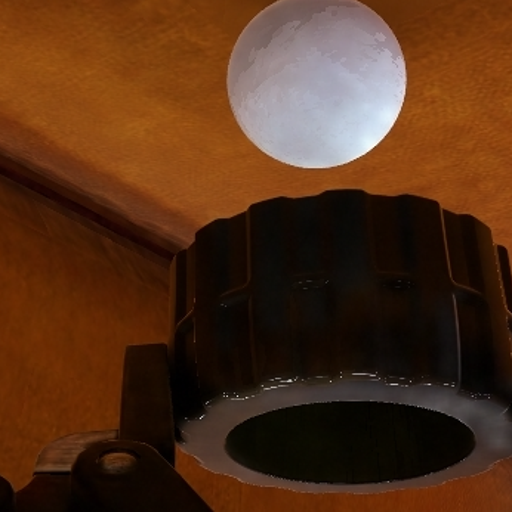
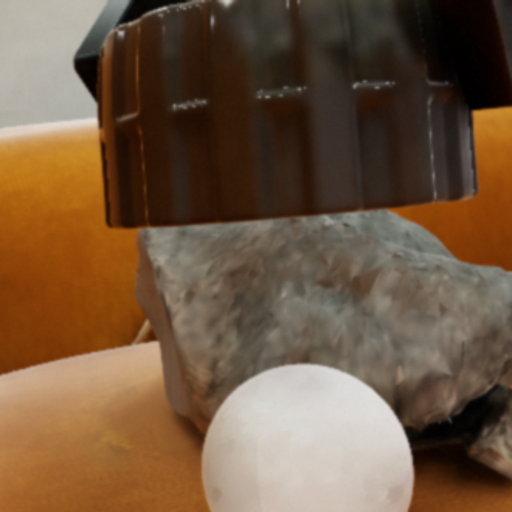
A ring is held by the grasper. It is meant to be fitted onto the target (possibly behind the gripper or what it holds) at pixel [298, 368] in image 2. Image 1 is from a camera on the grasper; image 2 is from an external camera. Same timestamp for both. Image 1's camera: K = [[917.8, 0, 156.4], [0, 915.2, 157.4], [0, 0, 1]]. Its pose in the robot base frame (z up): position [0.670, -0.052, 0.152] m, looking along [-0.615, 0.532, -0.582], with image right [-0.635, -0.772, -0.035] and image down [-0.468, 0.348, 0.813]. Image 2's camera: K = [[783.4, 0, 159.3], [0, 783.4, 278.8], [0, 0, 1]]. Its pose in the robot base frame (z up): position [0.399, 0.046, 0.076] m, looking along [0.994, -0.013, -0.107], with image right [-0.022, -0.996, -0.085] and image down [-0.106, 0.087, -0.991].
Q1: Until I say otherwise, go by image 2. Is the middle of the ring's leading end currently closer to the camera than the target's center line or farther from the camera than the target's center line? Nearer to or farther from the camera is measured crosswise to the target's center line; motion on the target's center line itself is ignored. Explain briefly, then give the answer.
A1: Image 2: leading end at (285, 214), target at (298, 368)
Image 1: leading end at (334, 278), target at (321, 150)
Let g be the gap along the axis, d the offset away from image 2's camera, and s the offset to the right in image 2
s ≈ -0.4 mm
In image 2 it looks 26.3 mm out along the axis: 0.97 g + 0.23 d = 26.3
In image 1 it looks 23.9 mm out along the axis: 0.81 g - 0.56 d - 0.18 s = 23.9
Solving: g = 27.7 mm, d = -2.5 mm
Answer: Closer
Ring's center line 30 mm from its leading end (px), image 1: (346, 437)
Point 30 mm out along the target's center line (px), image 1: (332, 283)
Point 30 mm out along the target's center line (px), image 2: (286, 200)
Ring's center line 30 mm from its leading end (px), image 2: (272, 36)
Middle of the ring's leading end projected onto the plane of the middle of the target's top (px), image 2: (296, 371)
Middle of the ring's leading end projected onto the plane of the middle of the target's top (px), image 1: (323, 157)
